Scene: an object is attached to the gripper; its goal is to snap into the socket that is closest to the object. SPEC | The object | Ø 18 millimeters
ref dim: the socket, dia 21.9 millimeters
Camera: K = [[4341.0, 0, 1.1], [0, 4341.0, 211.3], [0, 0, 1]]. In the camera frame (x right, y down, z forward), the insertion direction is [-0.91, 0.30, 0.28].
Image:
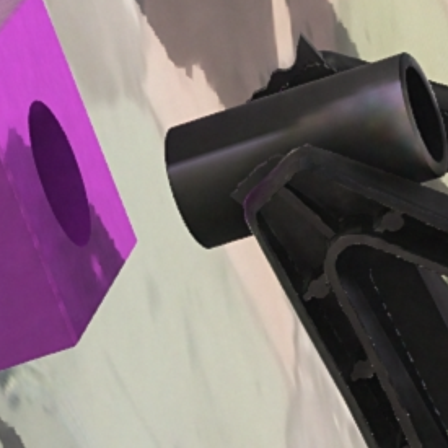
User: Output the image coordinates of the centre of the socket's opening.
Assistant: [59, 173]
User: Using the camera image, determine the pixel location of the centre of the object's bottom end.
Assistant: [189, 188]
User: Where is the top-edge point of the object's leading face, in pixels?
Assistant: [169, 127]
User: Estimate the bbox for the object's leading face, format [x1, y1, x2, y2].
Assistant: [163, 127, 214, 249]
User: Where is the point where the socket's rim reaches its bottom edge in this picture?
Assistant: [84, 247]
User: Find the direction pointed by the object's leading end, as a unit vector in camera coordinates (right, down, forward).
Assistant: [-0.90, 0.29, 0.33]
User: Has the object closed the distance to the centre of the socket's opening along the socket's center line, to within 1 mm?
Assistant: No
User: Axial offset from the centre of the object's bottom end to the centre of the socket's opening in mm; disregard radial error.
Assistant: 18 mm
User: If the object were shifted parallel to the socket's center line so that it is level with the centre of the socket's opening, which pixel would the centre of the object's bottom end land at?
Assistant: [74, 226]
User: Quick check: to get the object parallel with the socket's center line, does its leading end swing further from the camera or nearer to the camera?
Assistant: Nearer
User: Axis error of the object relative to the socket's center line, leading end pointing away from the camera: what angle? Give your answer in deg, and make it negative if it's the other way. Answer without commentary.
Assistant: 3
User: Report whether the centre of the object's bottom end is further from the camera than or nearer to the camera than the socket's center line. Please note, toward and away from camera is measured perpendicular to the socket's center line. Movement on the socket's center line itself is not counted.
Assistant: Nearer
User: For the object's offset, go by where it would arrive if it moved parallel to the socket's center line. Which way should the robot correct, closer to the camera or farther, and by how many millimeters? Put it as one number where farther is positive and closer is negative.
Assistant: +2 mm
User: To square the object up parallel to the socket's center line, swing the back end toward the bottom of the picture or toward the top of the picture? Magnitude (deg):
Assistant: Up, 1°
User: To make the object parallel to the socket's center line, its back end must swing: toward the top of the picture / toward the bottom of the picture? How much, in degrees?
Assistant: Up, 1°
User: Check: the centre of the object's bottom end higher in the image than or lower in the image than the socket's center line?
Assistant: Lower
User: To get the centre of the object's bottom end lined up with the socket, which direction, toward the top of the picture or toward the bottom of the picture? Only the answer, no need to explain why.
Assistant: Up
